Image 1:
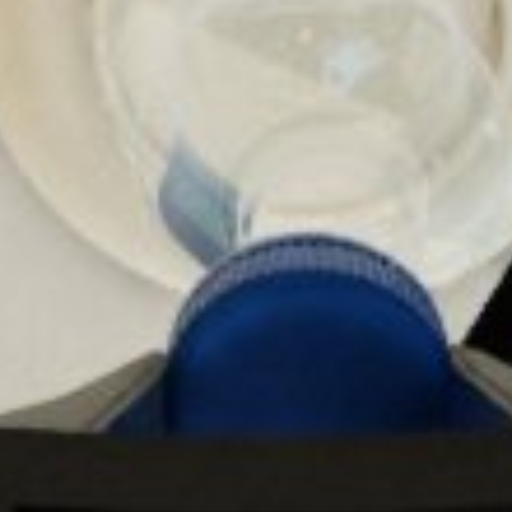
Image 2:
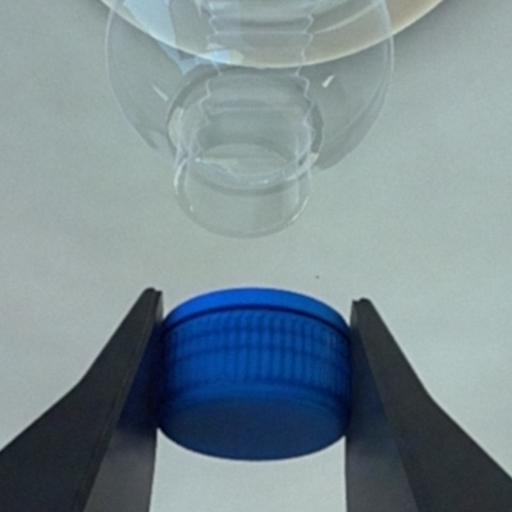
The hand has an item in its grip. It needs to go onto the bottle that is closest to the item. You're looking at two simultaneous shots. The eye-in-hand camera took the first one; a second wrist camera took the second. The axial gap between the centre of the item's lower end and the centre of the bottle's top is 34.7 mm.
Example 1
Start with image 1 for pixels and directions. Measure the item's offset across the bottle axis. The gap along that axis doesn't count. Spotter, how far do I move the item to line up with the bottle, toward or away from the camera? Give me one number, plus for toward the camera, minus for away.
-1.1 mm

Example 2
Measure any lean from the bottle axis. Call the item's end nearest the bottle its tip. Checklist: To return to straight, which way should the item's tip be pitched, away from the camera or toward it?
The tip should be pitched 8° toward the camera.

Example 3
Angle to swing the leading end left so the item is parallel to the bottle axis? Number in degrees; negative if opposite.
1
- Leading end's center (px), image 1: (308, 359)
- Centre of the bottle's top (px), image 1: (331, 252)
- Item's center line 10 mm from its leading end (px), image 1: (307, 388)
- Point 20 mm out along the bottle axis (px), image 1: (337, 312)
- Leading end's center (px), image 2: (254, 338)
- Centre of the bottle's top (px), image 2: (241, 191)
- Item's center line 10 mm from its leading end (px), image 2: (254, 393)
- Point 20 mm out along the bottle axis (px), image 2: (236, 268)
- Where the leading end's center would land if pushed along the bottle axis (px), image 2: (261, 195)
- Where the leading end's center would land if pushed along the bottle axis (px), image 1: (304, 247)
